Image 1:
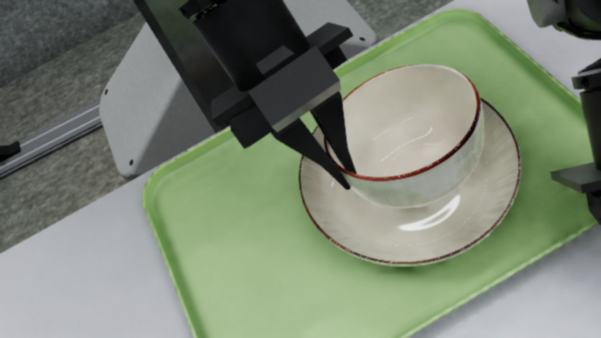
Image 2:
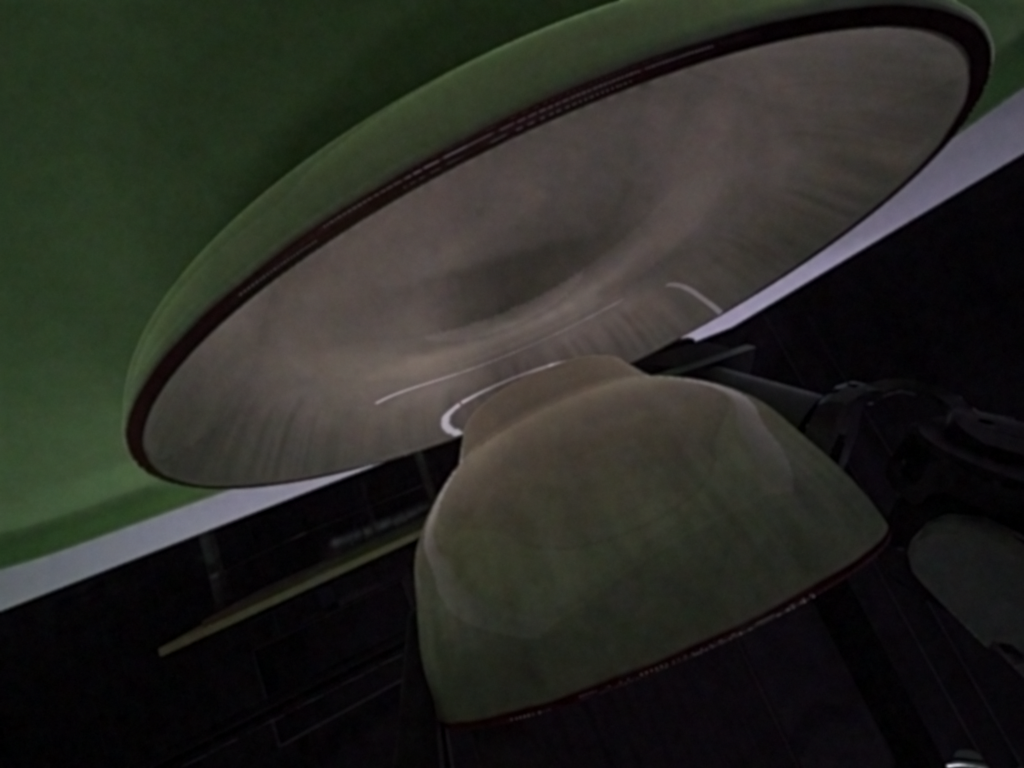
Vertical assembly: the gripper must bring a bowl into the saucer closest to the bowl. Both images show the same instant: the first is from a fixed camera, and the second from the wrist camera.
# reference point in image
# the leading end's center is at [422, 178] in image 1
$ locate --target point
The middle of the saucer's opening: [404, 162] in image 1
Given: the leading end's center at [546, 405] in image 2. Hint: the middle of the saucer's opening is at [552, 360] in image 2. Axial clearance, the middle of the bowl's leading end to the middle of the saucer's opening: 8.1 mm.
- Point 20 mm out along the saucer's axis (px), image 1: [402, 149]
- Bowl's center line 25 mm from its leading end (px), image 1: [414, 157]
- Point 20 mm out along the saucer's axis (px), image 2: [583, 426]
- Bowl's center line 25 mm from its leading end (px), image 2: [577, 474]
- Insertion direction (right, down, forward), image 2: [-0.39, -0.90, 0.18]
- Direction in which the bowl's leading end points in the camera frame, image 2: [-0.36, -0.83, 0.42]
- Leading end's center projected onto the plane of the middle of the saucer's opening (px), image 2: [536, 383]
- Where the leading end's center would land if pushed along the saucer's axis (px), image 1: [423, 183]

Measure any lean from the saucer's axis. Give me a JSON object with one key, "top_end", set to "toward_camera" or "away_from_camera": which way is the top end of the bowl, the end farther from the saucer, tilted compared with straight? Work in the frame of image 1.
{"top_end": "away_from_camera"}

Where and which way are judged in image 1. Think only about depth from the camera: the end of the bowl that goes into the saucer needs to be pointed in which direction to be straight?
Away from the camera

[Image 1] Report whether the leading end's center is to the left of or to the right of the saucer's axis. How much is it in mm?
12.4 mm right

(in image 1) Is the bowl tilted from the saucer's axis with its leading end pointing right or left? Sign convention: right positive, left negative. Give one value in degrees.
9.5

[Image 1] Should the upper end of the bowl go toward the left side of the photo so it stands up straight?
No

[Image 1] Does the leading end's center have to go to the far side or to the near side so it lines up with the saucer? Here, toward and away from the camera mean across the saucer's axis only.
Far side

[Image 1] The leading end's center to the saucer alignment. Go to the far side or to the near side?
Far side
